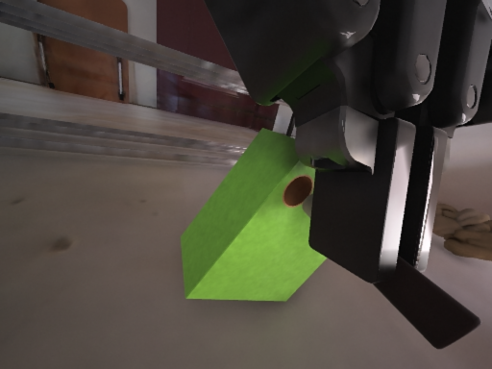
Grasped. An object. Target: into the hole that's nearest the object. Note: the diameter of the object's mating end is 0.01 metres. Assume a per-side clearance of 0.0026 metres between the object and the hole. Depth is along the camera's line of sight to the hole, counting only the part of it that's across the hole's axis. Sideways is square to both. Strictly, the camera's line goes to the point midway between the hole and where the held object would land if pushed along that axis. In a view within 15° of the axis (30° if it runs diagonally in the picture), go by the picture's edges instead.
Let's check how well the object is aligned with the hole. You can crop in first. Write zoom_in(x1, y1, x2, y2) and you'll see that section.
zoom_in(240, 130, 340, 230)
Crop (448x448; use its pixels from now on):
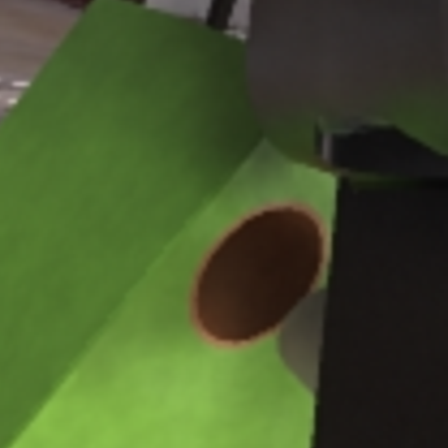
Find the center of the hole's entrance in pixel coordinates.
[260, 277]
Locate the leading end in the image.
[321, 325]
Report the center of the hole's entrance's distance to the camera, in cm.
7.5 cm
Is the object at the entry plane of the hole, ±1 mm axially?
No
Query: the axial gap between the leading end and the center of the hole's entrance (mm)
6.8
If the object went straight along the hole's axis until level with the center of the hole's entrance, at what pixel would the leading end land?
[273, 289]
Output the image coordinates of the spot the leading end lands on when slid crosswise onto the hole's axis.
[309, 313]
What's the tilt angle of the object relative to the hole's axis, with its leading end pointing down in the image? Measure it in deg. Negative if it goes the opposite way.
-5
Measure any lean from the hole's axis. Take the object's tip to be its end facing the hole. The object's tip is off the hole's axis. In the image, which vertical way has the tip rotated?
Up
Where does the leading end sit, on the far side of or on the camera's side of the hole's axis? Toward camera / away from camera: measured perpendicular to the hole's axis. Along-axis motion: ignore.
Far side
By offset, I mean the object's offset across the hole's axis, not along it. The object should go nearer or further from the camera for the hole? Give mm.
Nearer, 2.7 mm.
